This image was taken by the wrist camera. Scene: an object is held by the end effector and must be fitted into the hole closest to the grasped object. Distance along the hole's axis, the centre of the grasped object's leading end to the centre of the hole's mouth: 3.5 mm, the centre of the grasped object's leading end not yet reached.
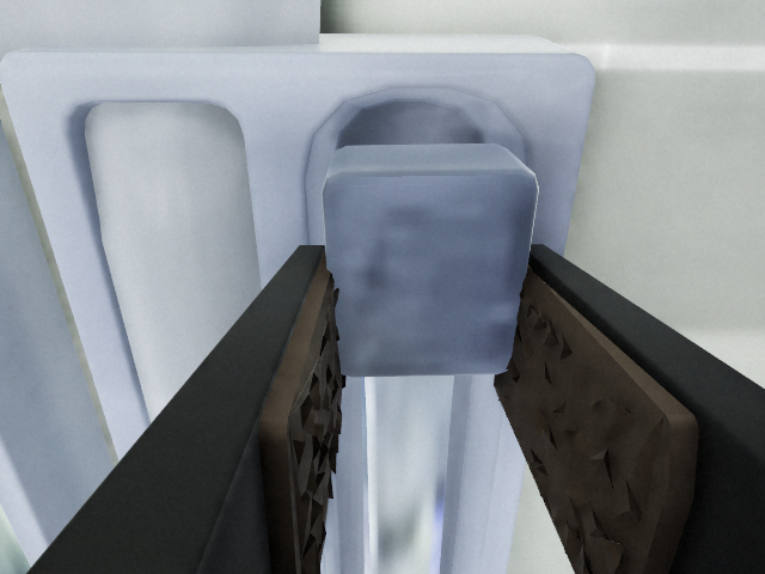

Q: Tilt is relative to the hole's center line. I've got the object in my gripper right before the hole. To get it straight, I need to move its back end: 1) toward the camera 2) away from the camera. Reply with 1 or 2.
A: 1
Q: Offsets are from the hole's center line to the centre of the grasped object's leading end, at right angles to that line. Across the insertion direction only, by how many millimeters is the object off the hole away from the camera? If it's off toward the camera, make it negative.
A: +2 mm
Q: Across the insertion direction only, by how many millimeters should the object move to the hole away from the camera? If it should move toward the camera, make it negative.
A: -2 mm
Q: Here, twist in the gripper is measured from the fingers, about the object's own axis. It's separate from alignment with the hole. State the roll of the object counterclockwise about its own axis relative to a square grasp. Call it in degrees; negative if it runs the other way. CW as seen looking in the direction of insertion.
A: 1
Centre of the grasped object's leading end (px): (417, 239)
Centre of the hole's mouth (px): (416, 223)
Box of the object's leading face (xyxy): [330, 141, 509, 320]
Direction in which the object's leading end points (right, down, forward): [-0.02, -0.48, 0.88]
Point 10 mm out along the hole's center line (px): (420, 244)
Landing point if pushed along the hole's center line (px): (416, 232)
